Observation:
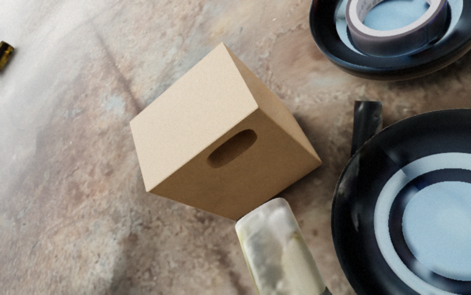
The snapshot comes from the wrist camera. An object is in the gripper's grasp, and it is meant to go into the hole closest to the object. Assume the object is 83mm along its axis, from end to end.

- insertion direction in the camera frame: [-0.34, -0.75, 0.57]
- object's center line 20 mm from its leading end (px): [278, 257]
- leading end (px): [260, 213]
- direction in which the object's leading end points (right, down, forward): [-0.29, -0.71, 0.65]
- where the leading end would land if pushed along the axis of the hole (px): [231, 150]
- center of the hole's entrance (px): [231, 149]
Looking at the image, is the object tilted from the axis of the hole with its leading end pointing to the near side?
no
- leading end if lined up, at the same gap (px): [259, 212]
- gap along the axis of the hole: 33.8 mm
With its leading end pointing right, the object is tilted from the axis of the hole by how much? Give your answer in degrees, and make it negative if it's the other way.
2
